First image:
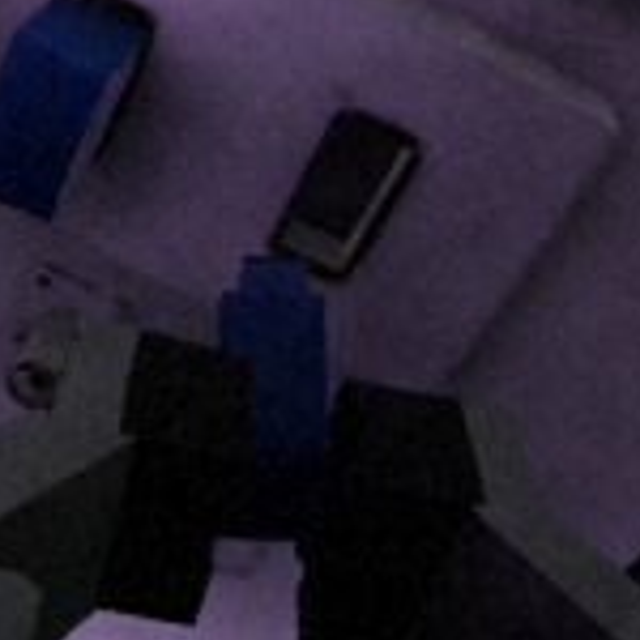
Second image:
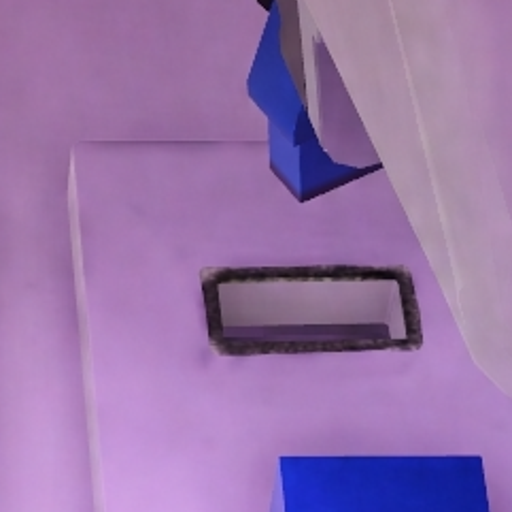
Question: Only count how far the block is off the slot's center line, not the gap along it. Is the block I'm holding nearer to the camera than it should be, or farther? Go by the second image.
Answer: It's nearer than it should be.

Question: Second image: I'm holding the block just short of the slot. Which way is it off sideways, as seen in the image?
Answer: Right.

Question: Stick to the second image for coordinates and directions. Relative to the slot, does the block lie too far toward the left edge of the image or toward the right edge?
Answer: It lies too far toward the right edge.

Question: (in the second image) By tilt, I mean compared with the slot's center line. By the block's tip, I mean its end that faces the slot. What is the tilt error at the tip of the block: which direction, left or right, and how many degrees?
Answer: Right, 10°

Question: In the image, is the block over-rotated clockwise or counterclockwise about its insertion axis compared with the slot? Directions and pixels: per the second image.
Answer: counterclockwise

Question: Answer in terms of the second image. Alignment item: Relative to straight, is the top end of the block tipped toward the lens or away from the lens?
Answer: The top end is tipped 5° away from the lens.

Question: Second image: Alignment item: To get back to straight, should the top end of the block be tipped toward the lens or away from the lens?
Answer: The top end should be tipped 5° toward the lens.
